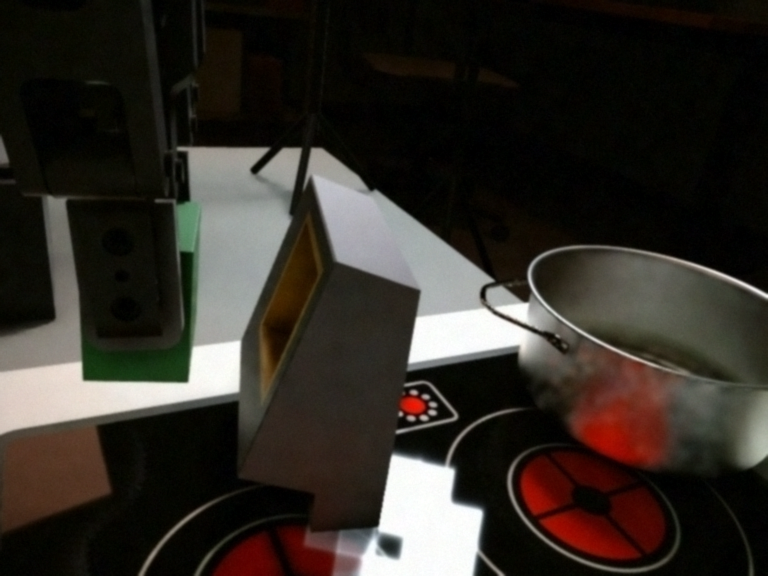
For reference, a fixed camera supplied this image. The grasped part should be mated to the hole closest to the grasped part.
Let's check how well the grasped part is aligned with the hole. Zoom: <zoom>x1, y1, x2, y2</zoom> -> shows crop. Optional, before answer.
<zoom>0, 146, 430, 576</zoom>
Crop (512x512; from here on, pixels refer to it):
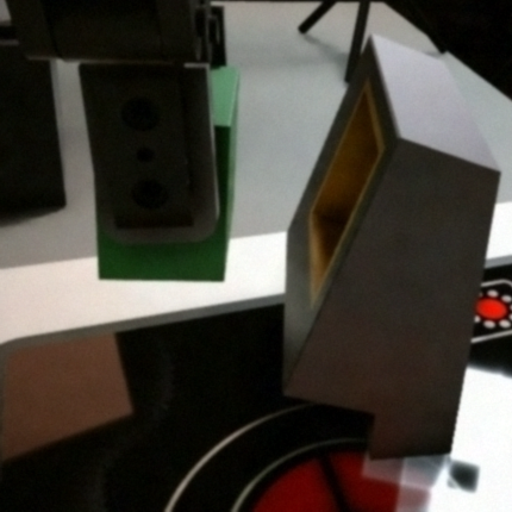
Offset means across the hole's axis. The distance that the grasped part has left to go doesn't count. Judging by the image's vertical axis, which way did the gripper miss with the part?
Down
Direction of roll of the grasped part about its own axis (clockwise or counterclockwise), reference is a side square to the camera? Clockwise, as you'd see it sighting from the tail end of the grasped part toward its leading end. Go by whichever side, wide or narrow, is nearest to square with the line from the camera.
Clockwise
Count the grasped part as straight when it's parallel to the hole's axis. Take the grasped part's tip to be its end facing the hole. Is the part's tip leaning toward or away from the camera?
It's leaning toward the camera.
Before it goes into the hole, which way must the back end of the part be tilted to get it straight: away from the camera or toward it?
The back end must be tilted 6° toward the camera.
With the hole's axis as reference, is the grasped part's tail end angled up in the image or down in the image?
Down
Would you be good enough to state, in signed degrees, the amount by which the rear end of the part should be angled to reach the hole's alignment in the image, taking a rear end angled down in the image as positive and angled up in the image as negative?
-14°
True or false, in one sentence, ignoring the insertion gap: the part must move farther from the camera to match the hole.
True, it must move farther from the camera.
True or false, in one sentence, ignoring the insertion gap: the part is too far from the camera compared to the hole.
False, it is not too far from the camera.
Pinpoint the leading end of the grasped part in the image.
(232, 169)
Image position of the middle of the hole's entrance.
(341, 186)
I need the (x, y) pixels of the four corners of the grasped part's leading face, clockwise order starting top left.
(239, 67), (233, 203), (224, 283), (230, 126)
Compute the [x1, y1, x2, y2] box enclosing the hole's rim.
[312, 89, 378, 295]
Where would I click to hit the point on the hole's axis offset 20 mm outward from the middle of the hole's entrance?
(265, 163)
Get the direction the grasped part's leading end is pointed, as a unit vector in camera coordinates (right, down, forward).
[0.97, 0.06, 0.25]
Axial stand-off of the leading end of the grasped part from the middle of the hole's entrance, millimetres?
27.5 mm
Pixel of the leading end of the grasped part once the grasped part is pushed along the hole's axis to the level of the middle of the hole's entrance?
(342, 203)
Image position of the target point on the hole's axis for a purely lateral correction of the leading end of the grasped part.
(235, 153)
